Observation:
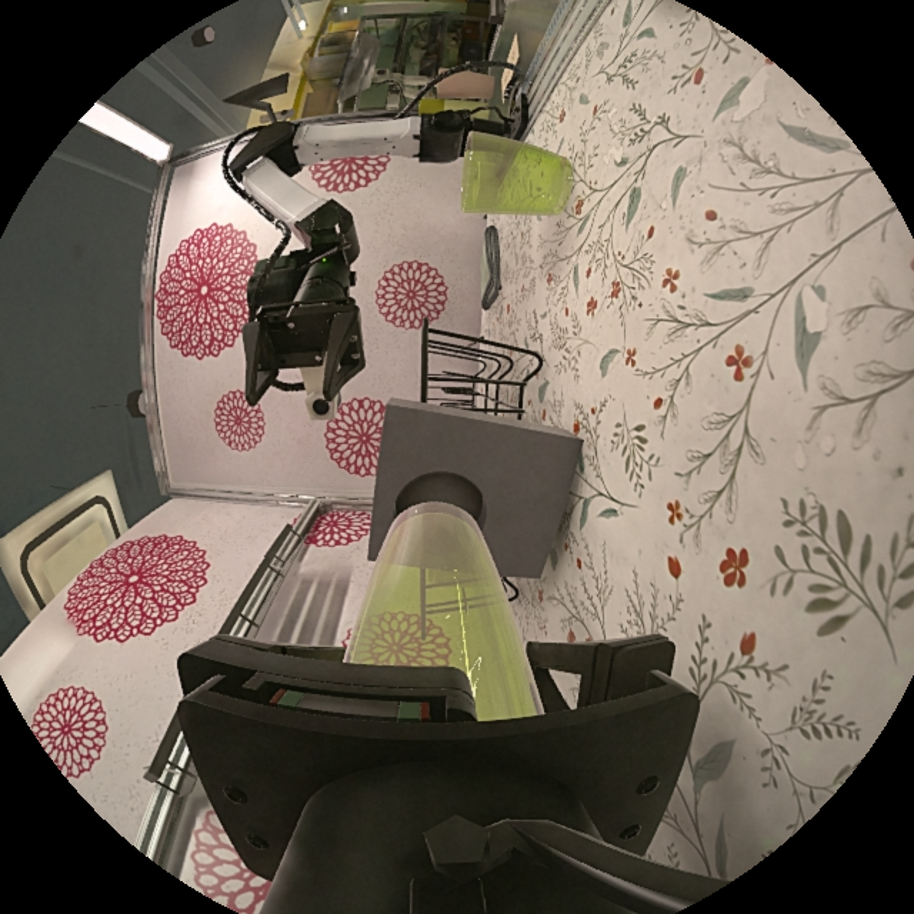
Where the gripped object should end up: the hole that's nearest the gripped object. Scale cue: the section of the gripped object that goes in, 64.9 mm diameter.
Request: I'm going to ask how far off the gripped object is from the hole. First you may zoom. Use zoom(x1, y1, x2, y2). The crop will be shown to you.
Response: zoom(260, 350, 590, 680)
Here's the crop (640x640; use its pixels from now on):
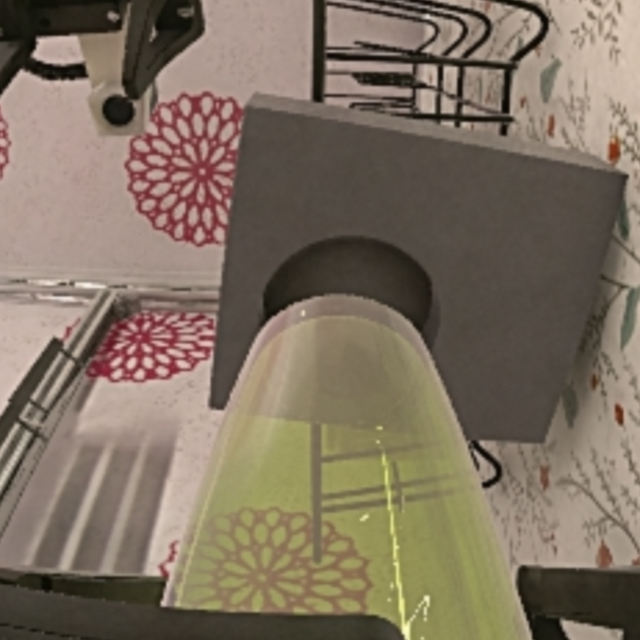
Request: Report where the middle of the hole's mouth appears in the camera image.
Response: (349, 322)
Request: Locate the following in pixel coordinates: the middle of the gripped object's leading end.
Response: (338, 368)
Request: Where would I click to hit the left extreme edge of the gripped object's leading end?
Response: (251, 371)
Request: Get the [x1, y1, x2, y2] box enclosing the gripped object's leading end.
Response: [250, 292, 426, 432]
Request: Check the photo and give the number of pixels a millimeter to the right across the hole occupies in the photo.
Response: 2.6
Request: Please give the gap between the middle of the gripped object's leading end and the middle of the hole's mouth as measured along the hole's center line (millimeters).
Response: 34.5 mm
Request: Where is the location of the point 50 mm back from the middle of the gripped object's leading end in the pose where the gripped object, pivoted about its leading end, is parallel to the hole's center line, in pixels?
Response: (344, 460)
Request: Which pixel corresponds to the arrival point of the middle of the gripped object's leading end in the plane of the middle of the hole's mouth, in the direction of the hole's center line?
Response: (336, 322)
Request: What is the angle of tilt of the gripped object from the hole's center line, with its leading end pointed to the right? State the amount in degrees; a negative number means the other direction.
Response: 2
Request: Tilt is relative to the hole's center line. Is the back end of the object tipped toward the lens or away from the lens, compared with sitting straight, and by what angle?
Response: Away from the lens, 7°
